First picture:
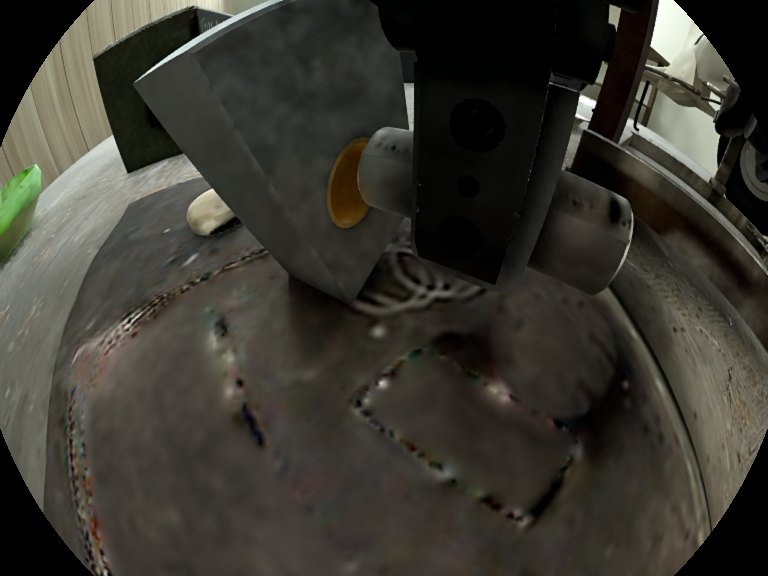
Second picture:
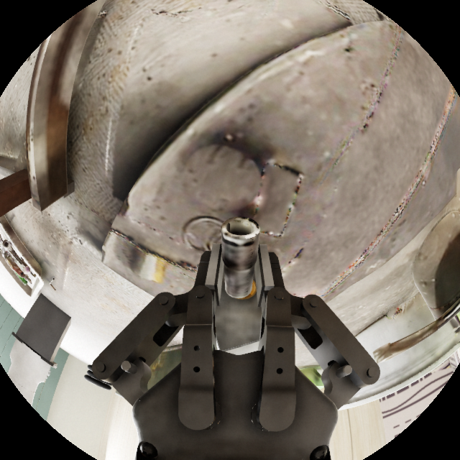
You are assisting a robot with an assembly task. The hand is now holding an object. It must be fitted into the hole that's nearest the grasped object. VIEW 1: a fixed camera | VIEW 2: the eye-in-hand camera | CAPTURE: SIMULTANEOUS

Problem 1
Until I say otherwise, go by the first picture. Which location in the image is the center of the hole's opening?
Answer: x=357, y=183
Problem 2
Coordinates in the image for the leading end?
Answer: x=378, y=166
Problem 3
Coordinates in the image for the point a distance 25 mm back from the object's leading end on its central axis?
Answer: x=474, y=192
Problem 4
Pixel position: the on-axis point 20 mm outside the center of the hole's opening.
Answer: x=427, y=204
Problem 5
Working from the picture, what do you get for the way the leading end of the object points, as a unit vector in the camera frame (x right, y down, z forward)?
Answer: [-0.86, -0.38, 0.34]
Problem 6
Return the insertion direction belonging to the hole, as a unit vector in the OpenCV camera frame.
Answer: [-0.87, -0.38, 0.32]
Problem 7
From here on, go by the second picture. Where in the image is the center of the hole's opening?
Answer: x=242, y=287
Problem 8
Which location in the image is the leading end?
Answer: x=238, y=288
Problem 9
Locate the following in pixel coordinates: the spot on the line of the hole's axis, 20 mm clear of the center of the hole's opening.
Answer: x=242, y=270
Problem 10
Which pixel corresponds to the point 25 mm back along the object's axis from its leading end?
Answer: x=239, y=266
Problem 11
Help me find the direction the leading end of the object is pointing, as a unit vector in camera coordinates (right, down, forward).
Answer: [0.01, 0.82, 0.57]
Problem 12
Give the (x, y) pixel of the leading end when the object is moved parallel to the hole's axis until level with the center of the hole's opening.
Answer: x=238, y=291
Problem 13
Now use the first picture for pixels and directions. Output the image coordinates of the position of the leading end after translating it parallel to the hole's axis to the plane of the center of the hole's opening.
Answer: x=363, y=162
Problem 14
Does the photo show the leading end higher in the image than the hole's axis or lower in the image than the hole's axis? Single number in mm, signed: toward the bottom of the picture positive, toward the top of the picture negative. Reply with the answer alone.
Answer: -6
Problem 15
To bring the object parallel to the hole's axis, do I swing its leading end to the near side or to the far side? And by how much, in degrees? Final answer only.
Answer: 1° to the near side
